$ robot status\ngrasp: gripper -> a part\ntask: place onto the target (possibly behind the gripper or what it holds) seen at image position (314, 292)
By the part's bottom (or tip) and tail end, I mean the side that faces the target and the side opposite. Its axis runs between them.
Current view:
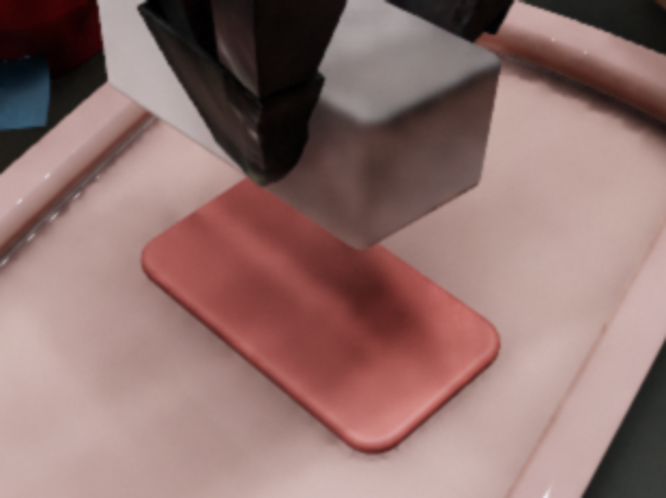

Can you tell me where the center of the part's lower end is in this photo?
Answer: (284, 138)
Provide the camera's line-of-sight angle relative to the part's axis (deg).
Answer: 59
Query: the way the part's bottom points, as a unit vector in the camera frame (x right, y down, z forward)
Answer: [-0.02, 0.68, 0.73]
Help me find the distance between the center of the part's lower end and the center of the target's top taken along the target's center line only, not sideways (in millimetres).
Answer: 37.1
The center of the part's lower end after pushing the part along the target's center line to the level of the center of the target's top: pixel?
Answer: (291, 272)
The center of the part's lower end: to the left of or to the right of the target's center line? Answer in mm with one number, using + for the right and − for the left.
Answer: -4.7
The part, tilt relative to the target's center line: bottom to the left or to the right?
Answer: left
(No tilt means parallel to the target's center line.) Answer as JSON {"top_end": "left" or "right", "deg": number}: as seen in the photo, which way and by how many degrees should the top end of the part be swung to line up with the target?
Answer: {"top_end": "left", "deg": 3}
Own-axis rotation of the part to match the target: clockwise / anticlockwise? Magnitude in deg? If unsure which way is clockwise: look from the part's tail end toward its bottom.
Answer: 1° anticlockwise
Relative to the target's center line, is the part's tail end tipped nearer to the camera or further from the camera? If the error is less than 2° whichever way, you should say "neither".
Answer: further
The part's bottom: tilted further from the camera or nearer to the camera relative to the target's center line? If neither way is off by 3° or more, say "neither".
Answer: nearer
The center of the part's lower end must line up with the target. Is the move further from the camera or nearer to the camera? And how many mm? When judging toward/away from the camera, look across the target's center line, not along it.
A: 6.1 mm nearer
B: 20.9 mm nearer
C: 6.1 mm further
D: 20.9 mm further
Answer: A
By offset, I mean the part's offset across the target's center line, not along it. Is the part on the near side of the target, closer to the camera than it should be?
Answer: No
